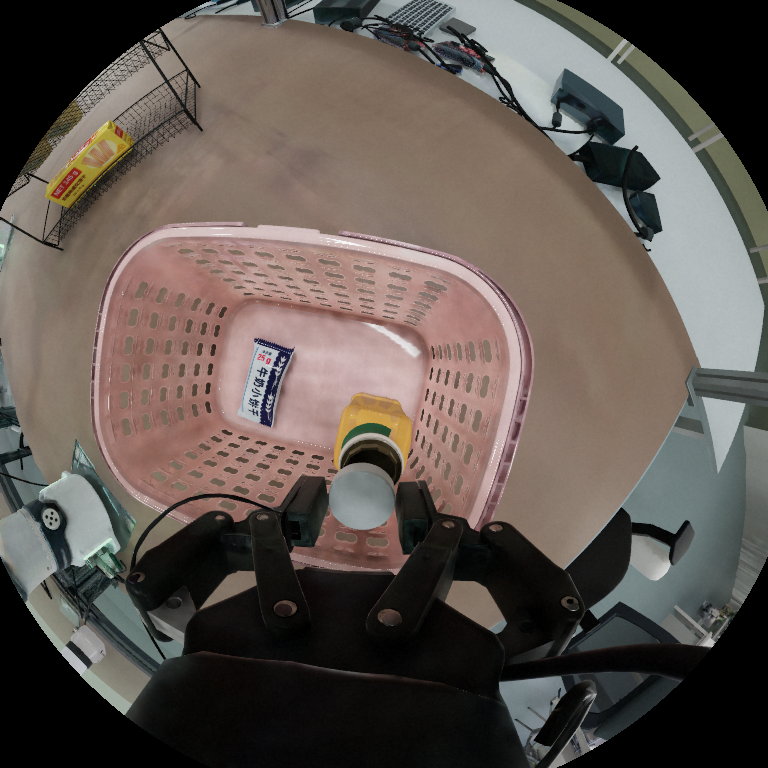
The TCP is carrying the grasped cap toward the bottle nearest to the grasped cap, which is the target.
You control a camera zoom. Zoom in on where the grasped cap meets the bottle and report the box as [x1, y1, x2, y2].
[310, 420, 430, 540]
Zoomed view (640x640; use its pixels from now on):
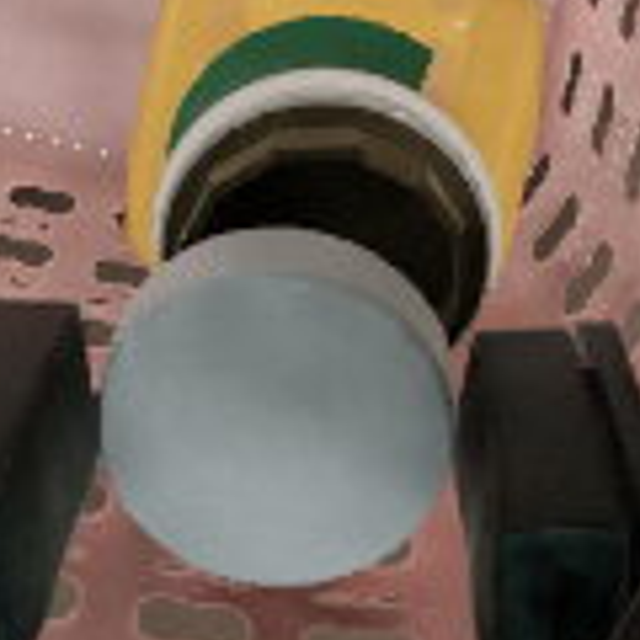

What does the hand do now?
Move the grasped cap 4 mm to the right and 12 mm toward the viewer. Then guide it straight on.

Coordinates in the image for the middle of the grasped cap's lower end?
[280, 389]

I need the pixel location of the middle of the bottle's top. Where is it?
[324, 285]

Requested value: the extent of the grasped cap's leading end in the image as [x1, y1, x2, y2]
[106, 226, 454, 537]

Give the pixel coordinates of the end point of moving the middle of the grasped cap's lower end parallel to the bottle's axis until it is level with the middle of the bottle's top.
[281, 377]

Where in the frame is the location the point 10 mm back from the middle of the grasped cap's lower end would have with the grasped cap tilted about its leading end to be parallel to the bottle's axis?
[275, 430]

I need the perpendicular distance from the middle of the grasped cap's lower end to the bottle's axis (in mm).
13 mm
